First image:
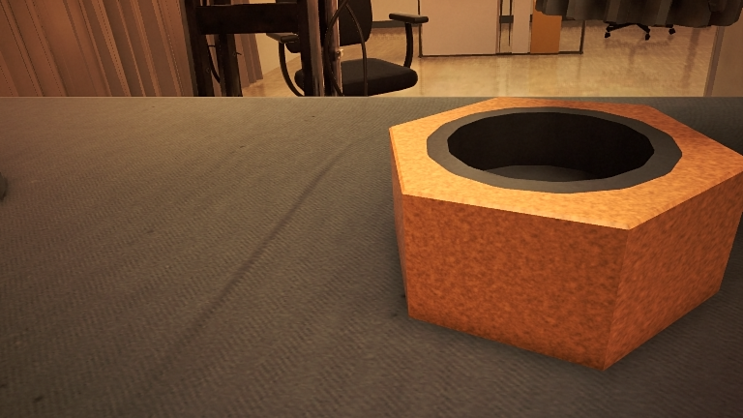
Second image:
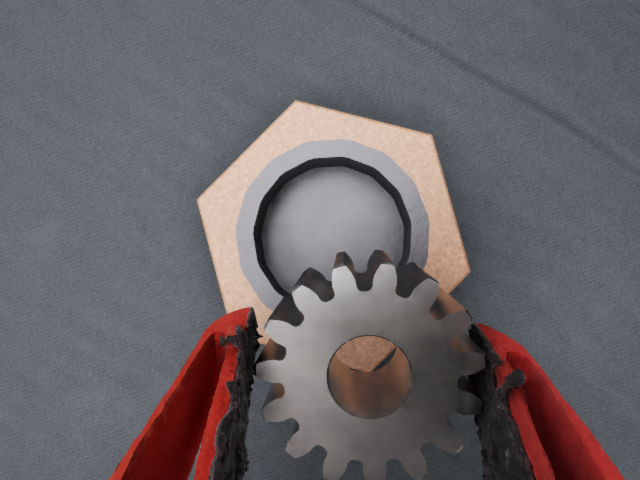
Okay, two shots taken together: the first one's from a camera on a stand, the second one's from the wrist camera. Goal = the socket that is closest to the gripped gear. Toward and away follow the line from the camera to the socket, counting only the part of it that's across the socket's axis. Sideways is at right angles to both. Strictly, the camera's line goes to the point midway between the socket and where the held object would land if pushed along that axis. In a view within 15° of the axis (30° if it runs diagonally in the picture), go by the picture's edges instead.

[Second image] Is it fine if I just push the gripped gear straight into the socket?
Not yet. Swing the gripped gear's upper end 5 deg up in the image, pivoting on its lower end. Shift the gripped gear 7.7 mm left and 25.3 mm up in the image. Then slide it straight in.

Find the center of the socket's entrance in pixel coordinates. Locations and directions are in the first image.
(544, 141)

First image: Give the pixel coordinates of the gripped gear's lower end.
(629, 15)

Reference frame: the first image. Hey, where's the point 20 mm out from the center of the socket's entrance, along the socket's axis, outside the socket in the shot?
(552, 51)

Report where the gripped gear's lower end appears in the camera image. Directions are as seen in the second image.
(364, 339)

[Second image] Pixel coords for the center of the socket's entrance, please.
(332, 235)

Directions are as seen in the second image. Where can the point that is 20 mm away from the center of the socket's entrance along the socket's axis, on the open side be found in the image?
(331, 231)

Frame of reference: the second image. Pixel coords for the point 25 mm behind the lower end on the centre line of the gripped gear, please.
(369, 376)

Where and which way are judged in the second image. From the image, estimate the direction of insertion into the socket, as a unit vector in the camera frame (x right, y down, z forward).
[0.03, 0.03, 1.00]

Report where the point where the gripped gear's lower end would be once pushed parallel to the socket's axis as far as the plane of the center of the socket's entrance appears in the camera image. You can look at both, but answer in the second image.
(359, 325)

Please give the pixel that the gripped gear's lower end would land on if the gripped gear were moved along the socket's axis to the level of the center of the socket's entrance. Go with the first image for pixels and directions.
(614, 115)
